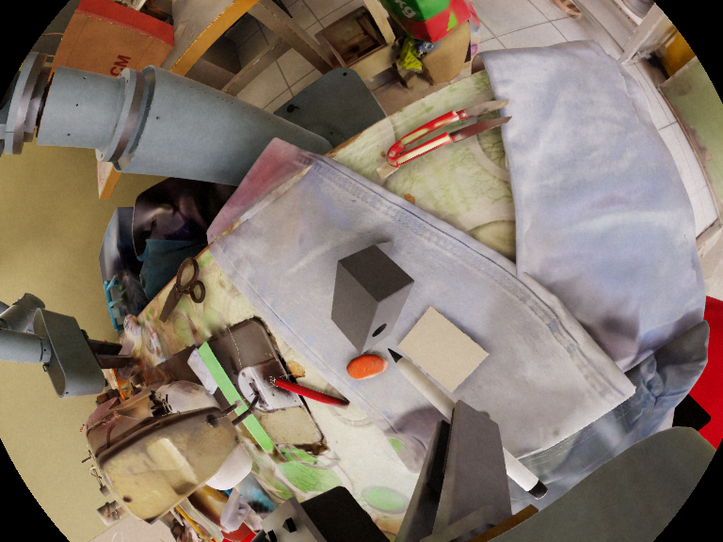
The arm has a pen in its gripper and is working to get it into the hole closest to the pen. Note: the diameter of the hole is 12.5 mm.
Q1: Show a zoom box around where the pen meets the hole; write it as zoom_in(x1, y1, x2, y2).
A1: zoom_in(330, 300, 430, 400)
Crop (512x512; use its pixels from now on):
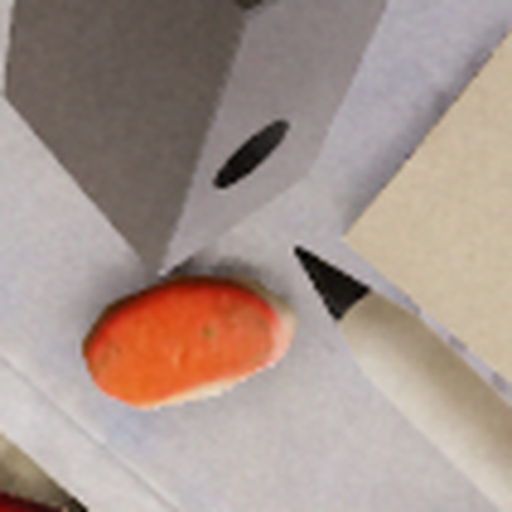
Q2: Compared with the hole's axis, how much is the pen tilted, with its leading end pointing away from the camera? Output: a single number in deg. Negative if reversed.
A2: 8.4
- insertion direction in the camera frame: [-0.63, -0.63, 0.46]
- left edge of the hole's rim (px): [214, 188]
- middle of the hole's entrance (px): [251, 154]
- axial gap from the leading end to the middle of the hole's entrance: 12.7 mm
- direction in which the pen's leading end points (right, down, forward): [-0.61, -0.54, 0.58]
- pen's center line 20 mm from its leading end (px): [403, 355]
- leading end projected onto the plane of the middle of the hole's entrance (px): [228, 174]
